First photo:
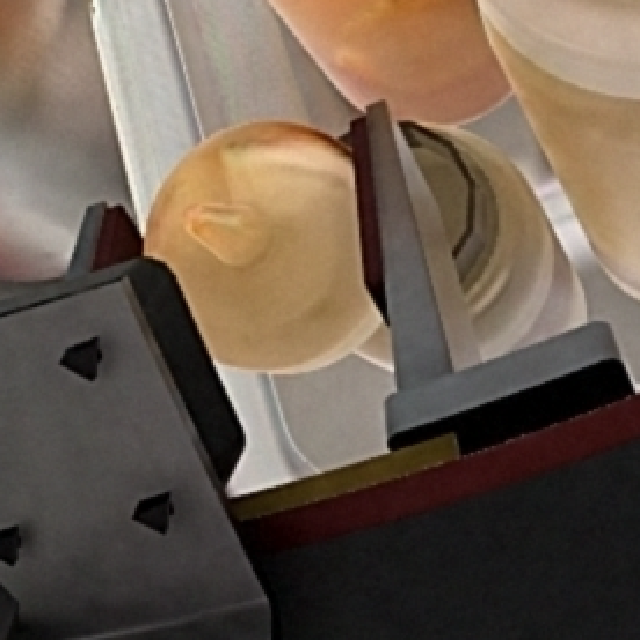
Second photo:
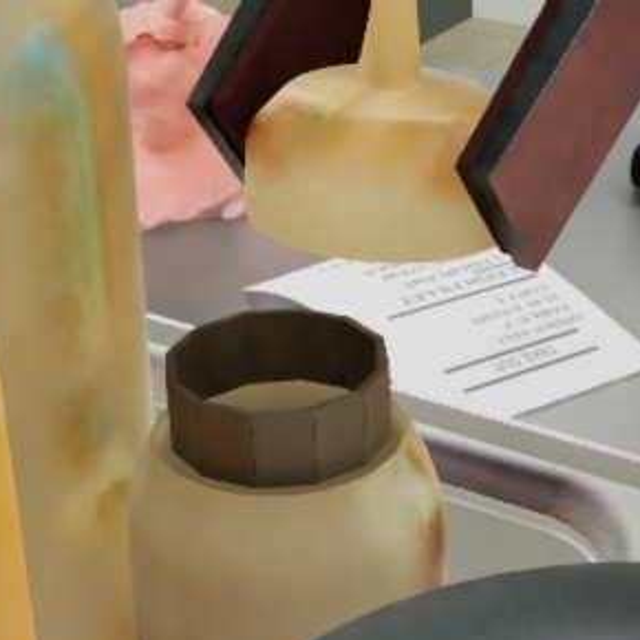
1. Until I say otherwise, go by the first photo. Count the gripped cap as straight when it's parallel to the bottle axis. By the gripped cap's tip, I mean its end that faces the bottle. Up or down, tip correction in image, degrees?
Down 6°
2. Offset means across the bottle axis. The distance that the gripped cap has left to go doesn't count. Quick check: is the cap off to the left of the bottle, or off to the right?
It's off to the left.
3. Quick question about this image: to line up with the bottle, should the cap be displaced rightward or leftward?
It should be displaced rightward.
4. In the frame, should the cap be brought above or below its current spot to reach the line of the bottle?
Above
